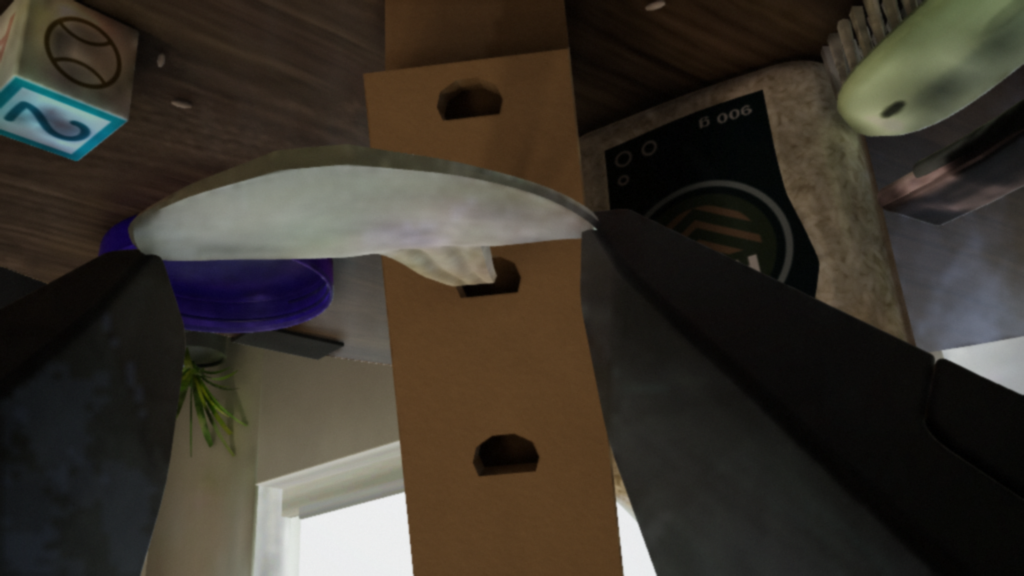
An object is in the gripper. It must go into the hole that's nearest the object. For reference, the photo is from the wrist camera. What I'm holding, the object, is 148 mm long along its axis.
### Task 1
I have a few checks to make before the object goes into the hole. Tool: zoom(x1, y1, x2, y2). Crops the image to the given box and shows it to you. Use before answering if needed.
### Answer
zoom(410, 240, 550, 380)
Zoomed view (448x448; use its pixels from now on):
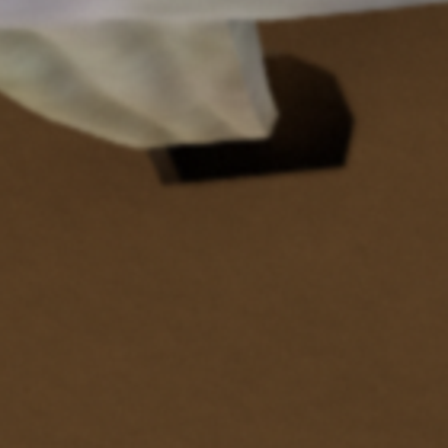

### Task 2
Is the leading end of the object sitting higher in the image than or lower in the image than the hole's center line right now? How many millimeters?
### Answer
0.5 mm lower

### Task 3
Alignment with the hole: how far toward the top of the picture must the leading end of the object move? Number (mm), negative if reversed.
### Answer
0.5

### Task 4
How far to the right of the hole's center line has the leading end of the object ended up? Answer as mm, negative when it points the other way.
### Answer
-1.6

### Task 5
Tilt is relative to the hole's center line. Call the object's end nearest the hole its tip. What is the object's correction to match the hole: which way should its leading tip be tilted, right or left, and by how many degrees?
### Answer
Right, 3.0 degrees

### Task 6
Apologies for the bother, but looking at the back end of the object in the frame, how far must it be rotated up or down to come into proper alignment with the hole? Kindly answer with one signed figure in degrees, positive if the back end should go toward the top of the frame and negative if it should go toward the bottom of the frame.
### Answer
-1.8°

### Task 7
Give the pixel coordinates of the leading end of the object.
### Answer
(203, 118)

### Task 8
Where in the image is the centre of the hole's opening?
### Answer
(246, 114)

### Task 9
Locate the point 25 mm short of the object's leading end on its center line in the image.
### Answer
(174, 98)

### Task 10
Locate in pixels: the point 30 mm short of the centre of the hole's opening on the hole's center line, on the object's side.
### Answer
(195, 105)

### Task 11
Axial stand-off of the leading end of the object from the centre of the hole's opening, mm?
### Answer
Unclear when looking along the axis: about 0 to 21 mm. A side view would help.

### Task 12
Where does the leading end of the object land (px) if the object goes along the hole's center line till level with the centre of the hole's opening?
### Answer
(224, 121)
